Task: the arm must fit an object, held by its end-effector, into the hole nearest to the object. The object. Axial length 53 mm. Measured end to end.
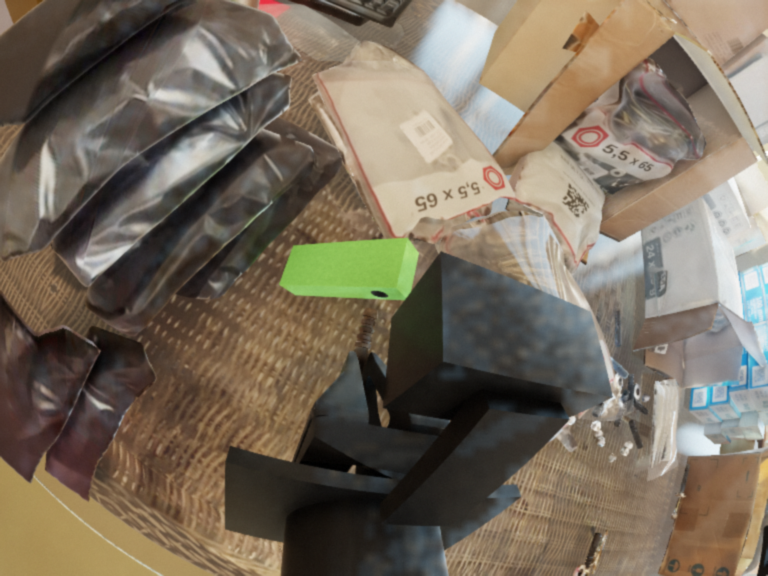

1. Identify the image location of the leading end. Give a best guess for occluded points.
(371, 309)
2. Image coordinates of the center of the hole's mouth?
(379, 294)
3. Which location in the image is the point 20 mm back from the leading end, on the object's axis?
(363, 341)
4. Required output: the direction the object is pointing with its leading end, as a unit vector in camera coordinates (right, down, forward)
[0.23, -0.94, 0.26]
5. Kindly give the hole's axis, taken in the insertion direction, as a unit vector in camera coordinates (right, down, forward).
[0.22, -0.91, 0.35]
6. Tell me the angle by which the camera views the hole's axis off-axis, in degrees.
71
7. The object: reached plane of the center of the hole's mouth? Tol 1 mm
No
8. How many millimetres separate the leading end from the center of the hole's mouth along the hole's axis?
14 mm
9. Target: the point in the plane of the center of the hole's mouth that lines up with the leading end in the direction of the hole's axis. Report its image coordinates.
(376, 288)
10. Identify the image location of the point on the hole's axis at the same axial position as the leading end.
(374, 314)
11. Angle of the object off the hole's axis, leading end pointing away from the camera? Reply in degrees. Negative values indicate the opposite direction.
-5
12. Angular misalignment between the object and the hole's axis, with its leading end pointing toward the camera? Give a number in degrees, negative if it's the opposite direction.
5
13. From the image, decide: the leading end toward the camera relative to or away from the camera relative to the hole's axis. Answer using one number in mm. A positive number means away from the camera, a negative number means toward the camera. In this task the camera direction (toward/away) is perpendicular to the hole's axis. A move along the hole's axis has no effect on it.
-10
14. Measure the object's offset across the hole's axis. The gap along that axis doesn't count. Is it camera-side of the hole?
Yes.
